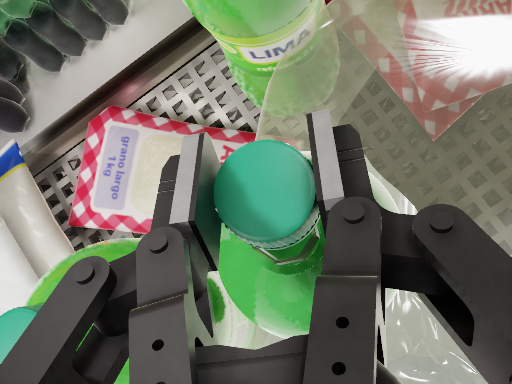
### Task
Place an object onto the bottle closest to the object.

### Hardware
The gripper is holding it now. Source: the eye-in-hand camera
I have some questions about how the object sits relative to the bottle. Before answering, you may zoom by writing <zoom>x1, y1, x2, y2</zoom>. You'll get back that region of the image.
<zoom>190, 130, 370, 310</zoom>
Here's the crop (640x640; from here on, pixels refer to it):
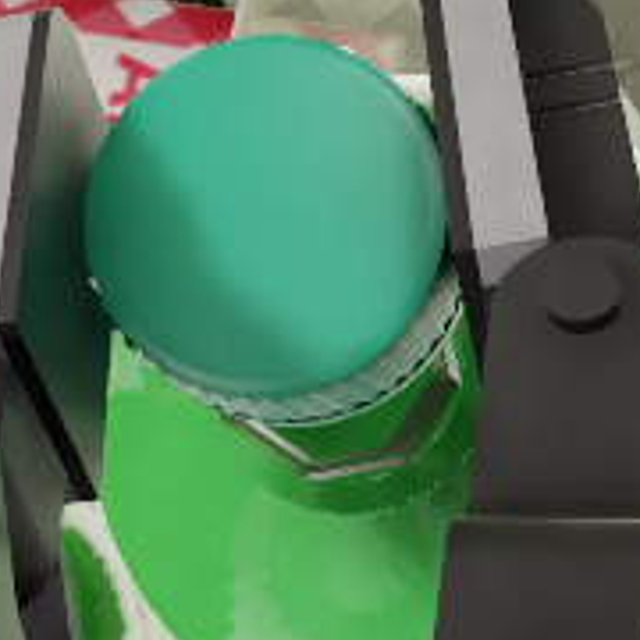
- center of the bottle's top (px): (324, 350)
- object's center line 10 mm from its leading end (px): (275, 226)
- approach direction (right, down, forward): [0.21, 0.16, 0.96]
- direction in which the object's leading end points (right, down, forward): [0.20, 0.20, 0.96]
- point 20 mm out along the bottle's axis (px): (289, 329)
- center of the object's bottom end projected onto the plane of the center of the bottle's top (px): (348, 293)
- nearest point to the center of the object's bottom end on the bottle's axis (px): (267, 316)
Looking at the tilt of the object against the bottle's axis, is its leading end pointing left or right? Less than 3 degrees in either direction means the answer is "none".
none
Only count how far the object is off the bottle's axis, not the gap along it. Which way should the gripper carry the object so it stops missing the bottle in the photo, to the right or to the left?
It should carry it to the left.
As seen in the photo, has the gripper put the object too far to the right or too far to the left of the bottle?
It has put it too far to the right.
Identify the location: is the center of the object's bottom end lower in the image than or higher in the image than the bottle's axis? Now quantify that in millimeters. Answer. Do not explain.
6.0 mm higher
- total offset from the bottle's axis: 6.5 mm
